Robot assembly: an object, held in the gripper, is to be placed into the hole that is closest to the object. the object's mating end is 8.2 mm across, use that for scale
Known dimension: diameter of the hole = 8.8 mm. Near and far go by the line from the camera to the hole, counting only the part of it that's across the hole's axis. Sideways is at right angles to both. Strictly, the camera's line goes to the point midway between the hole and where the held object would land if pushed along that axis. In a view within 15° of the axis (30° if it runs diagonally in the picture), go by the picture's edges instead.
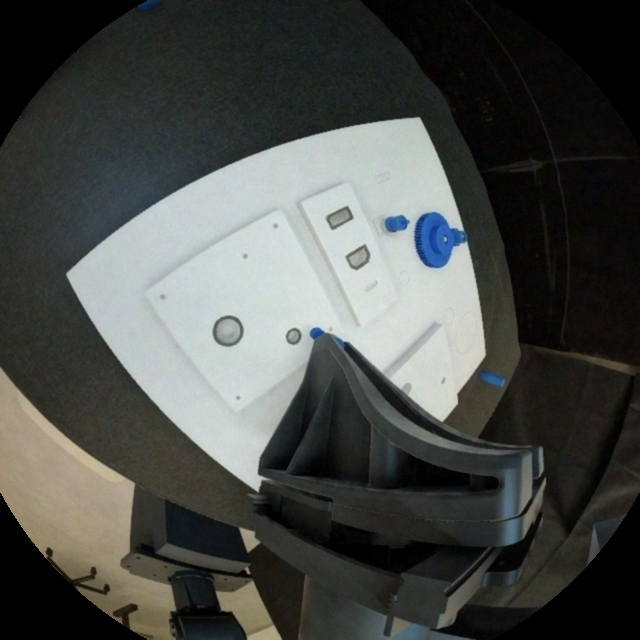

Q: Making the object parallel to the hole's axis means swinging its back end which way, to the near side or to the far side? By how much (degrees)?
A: Unclear from this view: somewhere between 10° to the near side and 23° to the far side. I'd look again from closer, or from another side.
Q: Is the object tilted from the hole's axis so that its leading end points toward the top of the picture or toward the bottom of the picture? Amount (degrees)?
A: Hard to tell from this view: probably between 12° up and 18° down. I'd look again from closer, or from another side.
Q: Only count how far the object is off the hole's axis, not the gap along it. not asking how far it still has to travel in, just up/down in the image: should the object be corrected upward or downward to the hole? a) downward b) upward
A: a
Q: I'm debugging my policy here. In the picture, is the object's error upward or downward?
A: Upward
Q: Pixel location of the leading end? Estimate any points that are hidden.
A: (315, 332)
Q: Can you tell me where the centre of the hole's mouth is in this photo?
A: (293, 336)
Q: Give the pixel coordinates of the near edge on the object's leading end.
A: (310, 329)
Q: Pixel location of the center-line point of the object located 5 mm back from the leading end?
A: (318, 335)
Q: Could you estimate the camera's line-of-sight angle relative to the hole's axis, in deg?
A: 26°
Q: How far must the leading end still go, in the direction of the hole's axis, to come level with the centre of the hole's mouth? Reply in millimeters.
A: 26.5 mm
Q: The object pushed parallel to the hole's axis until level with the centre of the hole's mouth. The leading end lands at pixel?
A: (299, 324)
